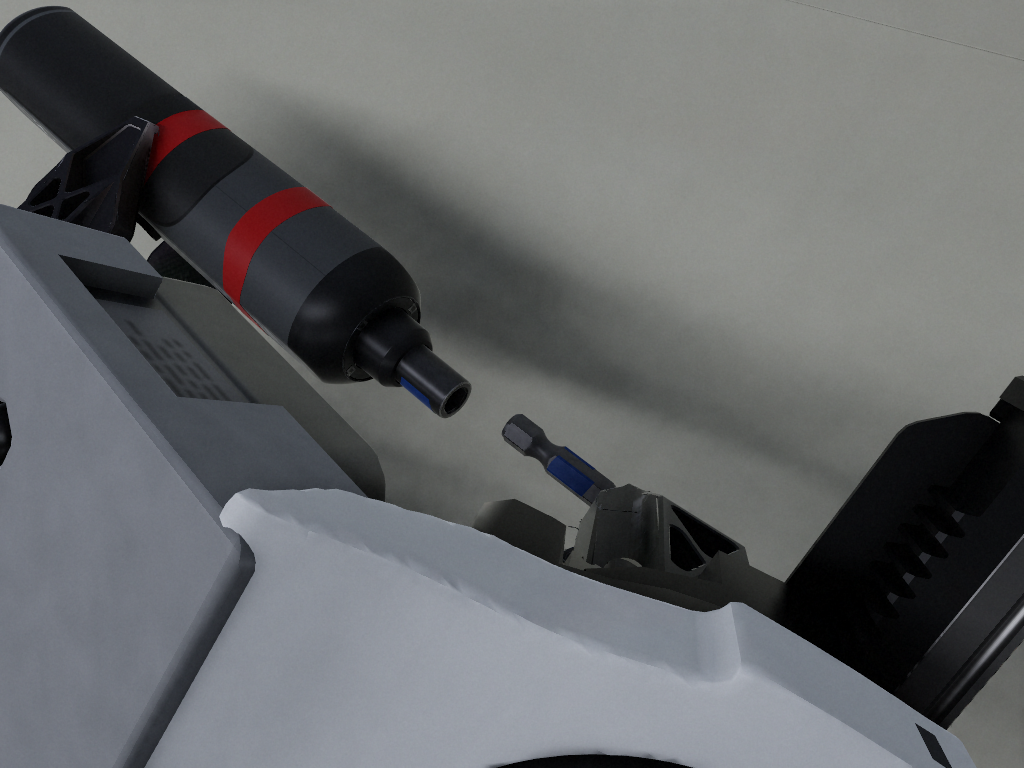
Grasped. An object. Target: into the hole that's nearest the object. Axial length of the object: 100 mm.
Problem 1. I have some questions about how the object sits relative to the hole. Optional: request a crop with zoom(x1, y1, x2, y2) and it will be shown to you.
zoom(400, 290, 610, 500)
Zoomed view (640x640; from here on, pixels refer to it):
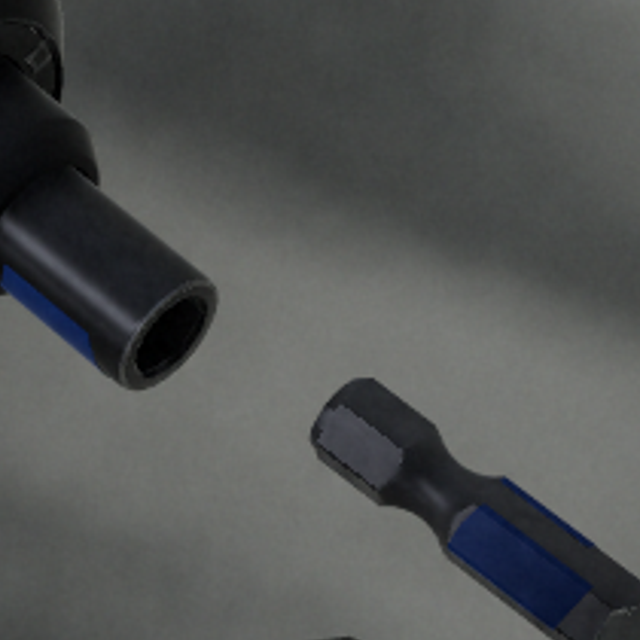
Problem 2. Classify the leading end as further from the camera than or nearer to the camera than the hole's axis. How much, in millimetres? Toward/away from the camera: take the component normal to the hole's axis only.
nearer, 3.2 mm
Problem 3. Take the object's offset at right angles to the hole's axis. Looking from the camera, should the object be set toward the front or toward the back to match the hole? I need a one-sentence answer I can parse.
It should be set toward the back.
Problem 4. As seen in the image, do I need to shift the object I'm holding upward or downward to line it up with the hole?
downward
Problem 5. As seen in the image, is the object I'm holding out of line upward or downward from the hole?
upward
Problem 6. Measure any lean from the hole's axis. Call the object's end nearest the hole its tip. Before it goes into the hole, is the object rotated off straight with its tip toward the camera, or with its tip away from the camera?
It's rotated with its tip toward the camera.
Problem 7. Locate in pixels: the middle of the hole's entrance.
[171, 336]
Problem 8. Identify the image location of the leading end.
[333, 409]
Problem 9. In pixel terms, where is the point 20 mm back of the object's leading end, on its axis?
[558, 581]
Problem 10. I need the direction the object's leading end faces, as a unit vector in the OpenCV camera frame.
[-0.77, -0.57, 0.28]
